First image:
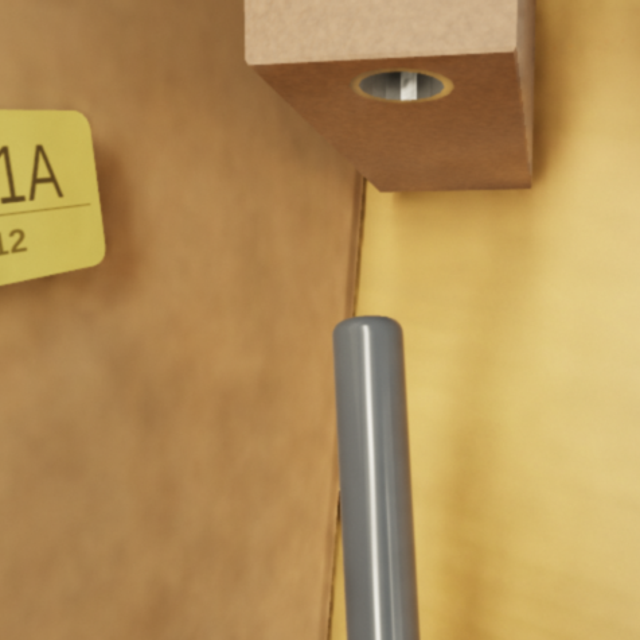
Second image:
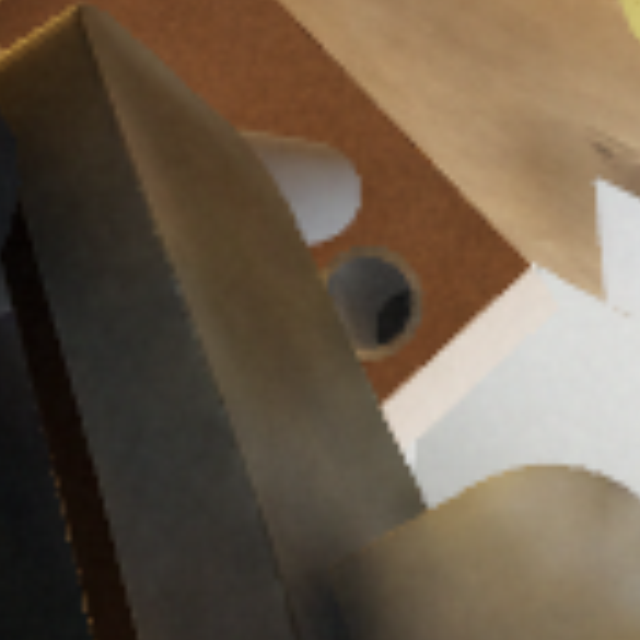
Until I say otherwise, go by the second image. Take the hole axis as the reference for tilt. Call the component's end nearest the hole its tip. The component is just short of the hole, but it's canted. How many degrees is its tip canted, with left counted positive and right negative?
+2°
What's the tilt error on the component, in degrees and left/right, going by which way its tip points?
2° left
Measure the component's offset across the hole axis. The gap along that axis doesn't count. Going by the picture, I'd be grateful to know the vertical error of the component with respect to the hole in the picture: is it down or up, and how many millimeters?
Up, 8.3 mm
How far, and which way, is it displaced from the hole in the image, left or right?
1.0 mm right
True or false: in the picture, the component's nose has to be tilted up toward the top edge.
False
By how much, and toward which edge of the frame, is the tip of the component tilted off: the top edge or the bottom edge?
12° toward the top edge
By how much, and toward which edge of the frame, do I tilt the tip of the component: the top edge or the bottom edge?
12° toward the bottom edge
